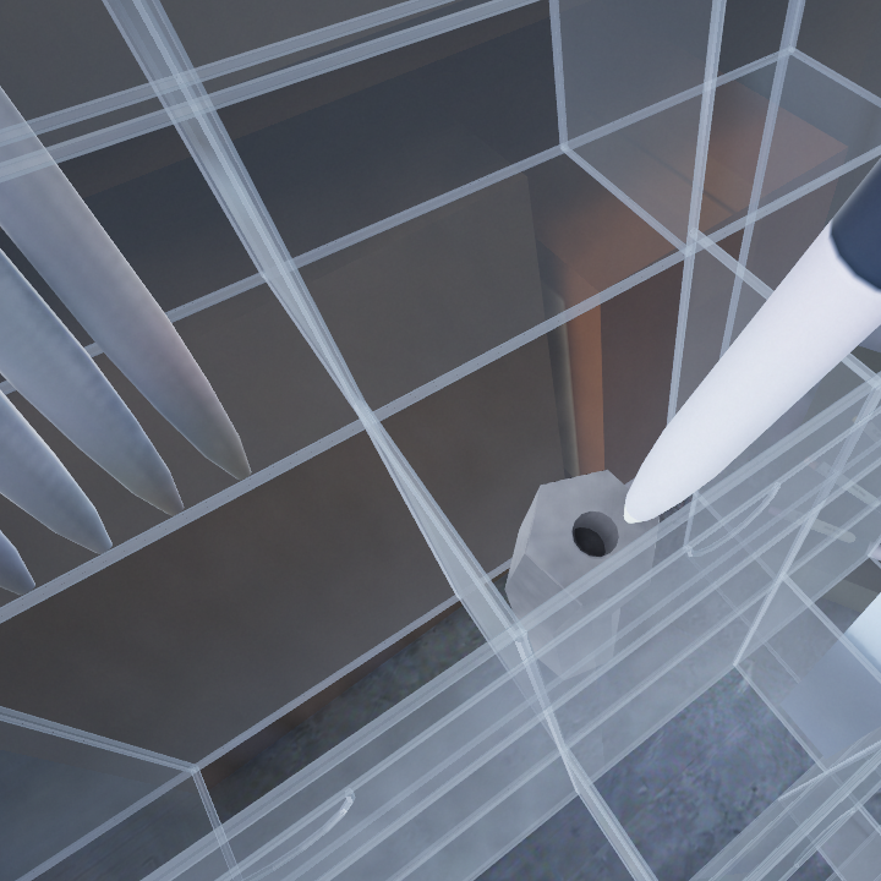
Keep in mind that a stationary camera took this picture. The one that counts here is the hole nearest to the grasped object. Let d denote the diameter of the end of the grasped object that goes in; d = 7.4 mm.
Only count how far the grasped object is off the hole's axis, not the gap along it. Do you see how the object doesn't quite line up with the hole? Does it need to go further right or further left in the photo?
It needs to go further left.

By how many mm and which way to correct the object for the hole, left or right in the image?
2 mm left

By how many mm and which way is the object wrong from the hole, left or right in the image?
2 mm right

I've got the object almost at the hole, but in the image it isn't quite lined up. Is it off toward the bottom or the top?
bottom
